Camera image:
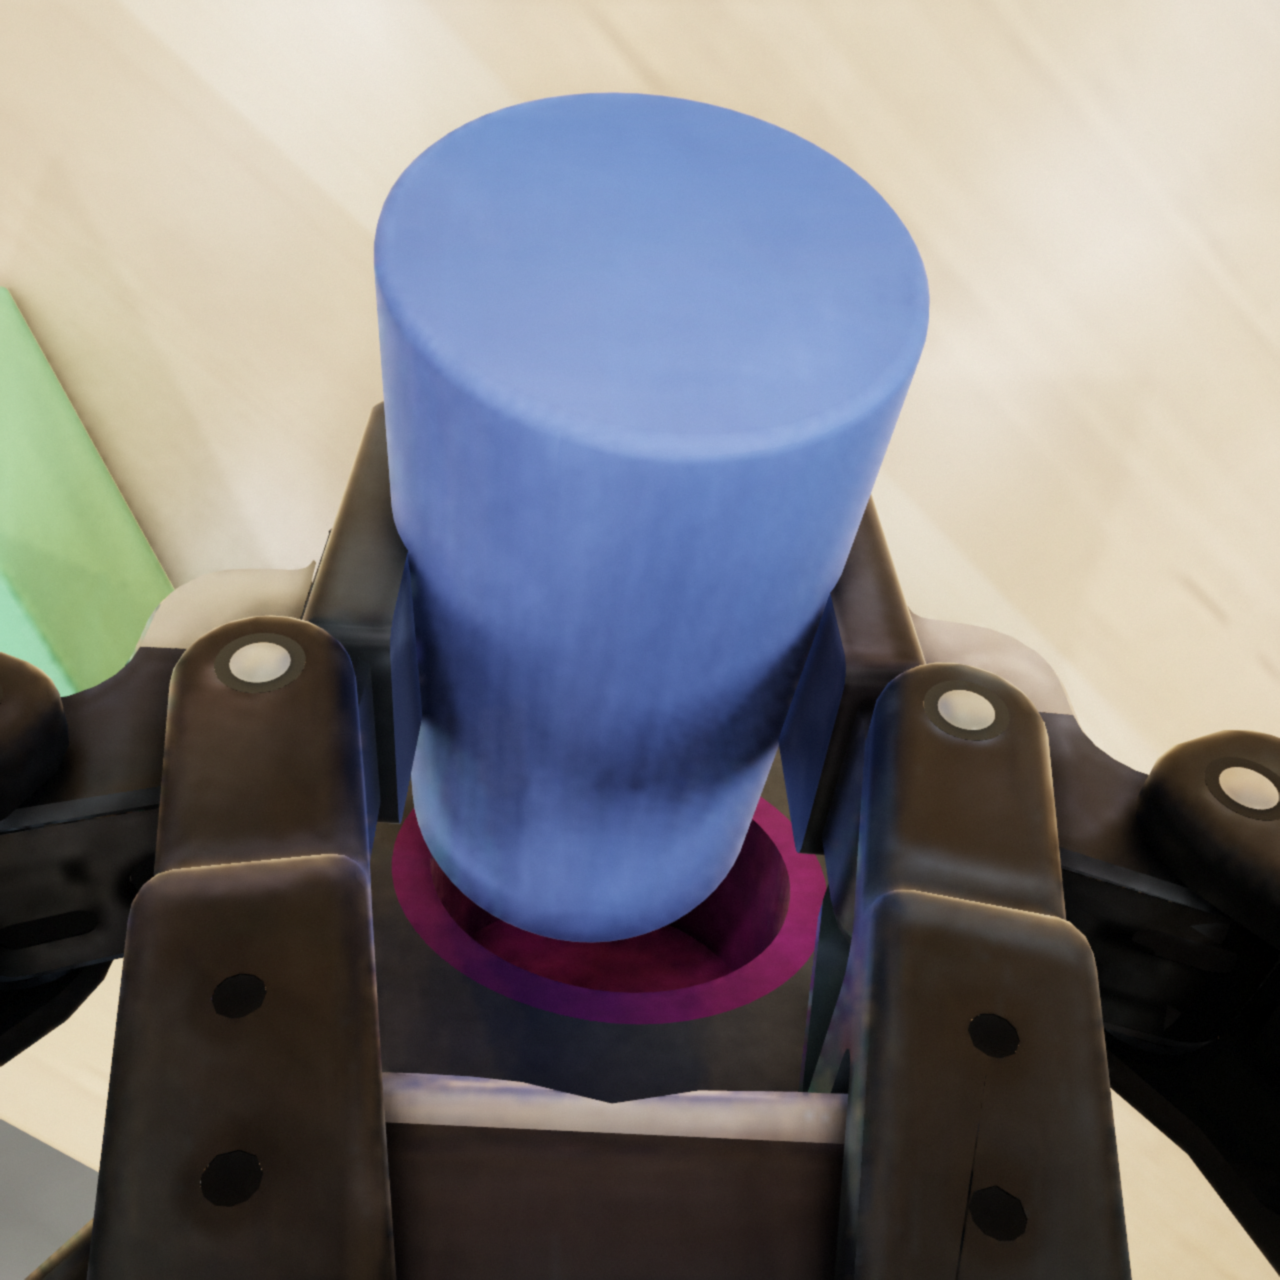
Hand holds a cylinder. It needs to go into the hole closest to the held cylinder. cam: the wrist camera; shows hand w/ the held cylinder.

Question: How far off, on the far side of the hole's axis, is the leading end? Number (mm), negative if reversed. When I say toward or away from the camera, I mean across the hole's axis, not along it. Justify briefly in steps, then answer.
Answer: Leading end at (583, 785), hole at (612, 863)
Gap along the axis ≈ 9.3 mm
Pushed straight in, it lands at (576, 849)
Its miss has a component of 9.6 px farther from the camera
Scale that way ≈ 5.1 px/mm
Offset = 9.6 / 5.1 = 1.9 mm
Final answer: 1.9
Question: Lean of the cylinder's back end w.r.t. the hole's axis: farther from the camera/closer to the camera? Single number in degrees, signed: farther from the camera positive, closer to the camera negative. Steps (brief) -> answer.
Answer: If it were straight, the cylinder would be seen about 56° from end-on
It's seen about 30° from end-on
Its back end leans 56 - 30 = 26° closer to the camera, so its leading end points farther from the camera
Final answer: -26
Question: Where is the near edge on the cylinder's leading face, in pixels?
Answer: (561, 945)
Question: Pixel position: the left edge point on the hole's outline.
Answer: (430, 842)
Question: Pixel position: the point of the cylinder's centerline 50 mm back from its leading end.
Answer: (622, 495)
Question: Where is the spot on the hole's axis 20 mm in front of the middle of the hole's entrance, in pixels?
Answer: (629, 719)
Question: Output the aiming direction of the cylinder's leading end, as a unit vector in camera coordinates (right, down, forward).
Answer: [-0.10, 0.59, 0.80]
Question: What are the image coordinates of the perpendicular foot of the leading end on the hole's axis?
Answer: (620, 798)
